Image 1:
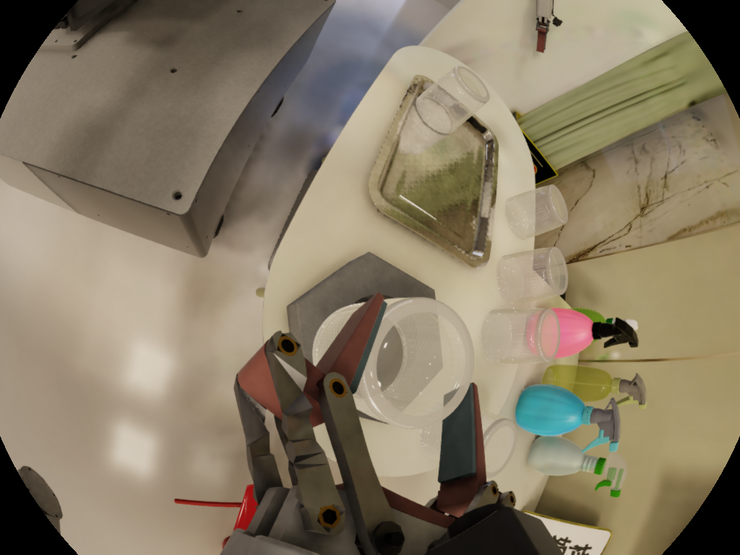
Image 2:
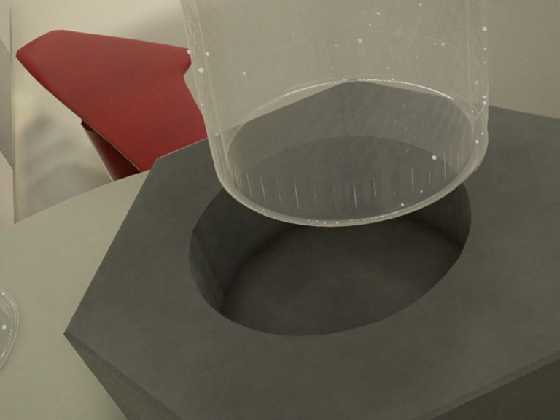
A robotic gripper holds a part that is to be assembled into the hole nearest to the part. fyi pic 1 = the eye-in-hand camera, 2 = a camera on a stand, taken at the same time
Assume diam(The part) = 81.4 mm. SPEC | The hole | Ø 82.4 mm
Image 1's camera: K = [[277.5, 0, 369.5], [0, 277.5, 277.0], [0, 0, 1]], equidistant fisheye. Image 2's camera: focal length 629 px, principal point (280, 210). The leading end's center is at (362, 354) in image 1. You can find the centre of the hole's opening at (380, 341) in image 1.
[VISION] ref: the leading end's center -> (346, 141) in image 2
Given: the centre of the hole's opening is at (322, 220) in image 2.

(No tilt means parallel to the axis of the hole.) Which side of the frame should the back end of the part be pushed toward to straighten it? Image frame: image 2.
Left
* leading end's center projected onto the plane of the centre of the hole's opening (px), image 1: (356, 352)
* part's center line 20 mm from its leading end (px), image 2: (340, 81)
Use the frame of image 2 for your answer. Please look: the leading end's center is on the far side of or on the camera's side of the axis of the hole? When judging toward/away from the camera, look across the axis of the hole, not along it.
far side
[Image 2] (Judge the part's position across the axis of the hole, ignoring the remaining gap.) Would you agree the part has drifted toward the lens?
No
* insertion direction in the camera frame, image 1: [-0.45, 0.15, 0.88]
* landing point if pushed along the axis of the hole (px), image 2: (352, 168)
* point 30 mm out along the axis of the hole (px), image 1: (398, 343)
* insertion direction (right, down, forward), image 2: [0.25, 0.74, 0.63]
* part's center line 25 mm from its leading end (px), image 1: (374, 356)
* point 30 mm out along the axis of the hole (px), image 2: (299, 136)
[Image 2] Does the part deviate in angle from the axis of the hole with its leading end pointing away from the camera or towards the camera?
towards
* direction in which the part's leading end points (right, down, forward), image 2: [0.16, 0.77, 0.61]
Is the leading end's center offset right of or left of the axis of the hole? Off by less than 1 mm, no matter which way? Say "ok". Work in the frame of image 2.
right
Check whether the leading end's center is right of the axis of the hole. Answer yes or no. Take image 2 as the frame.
yes
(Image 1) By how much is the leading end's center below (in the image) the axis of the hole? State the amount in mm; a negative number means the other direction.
+13.1
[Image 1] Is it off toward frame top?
No
